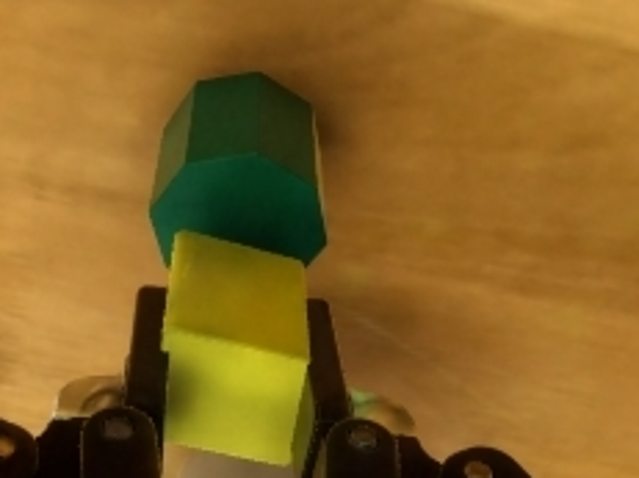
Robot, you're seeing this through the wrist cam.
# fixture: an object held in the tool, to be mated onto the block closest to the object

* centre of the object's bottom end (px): [234, 296]
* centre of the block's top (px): [238, 230]
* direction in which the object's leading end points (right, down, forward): [-0.01, -0.59, 0.81]
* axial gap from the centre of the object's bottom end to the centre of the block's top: 8.8 mm
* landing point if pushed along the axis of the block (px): [235, 271]
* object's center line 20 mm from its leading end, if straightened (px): [231, 359]
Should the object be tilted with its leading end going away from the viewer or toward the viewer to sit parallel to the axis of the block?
toward
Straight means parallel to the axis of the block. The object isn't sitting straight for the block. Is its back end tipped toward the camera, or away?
Toward
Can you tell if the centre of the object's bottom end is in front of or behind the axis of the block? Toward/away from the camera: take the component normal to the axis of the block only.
behind
